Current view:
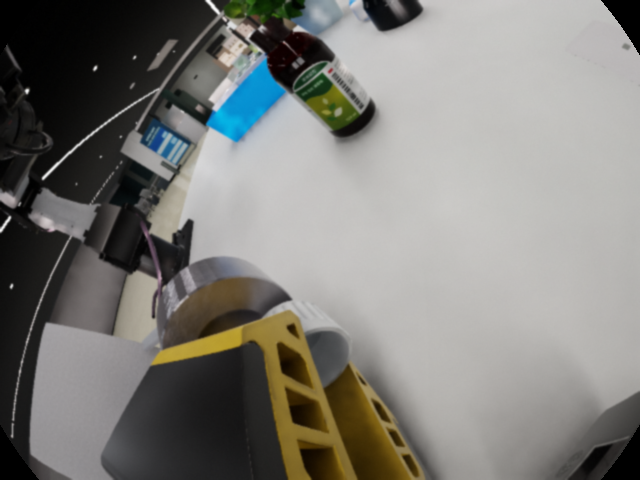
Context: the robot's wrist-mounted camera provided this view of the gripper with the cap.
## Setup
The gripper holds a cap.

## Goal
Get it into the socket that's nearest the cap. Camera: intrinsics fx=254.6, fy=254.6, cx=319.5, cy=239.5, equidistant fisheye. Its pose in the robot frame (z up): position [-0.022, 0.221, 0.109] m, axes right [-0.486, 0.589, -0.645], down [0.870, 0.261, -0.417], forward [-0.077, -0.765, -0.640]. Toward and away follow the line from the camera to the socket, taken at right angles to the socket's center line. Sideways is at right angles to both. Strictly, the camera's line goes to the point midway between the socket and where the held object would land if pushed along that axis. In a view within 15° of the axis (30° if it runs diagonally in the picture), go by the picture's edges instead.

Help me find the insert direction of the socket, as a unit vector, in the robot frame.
[0.01, -1.00, 0.00]

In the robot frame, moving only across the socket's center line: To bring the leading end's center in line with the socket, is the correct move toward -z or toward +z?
+z

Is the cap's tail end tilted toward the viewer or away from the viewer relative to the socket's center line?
Toward

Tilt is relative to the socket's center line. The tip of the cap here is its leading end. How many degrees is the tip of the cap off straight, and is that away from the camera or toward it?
5°, away from the camera

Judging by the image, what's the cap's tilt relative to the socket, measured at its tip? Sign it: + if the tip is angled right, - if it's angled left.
7°

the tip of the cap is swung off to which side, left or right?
right

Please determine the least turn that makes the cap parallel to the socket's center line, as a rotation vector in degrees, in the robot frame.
[-8, 0, 4]

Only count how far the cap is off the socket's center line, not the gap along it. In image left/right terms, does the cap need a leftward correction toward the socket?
Yes

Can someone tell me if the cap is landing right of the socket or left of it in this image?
It's landing right of it.

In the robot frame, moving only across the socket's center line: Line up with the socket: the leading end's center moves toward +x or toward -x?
+x

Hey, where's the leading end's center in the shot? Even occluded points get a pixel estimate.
(290, 331)

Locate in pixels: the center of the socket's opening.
(236, 345)

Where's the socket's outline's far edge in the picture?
(256, 366)

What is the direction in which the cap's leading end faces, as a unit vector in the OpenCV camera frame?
[-0.47, -0.25, 0.85]

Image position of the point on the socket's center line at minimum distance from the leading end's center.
(240, 351)

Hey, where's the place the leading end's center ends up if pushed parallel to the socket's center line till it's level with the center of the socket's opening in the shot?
(284, 326)

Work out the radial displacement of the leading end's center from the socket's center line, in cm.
2.06
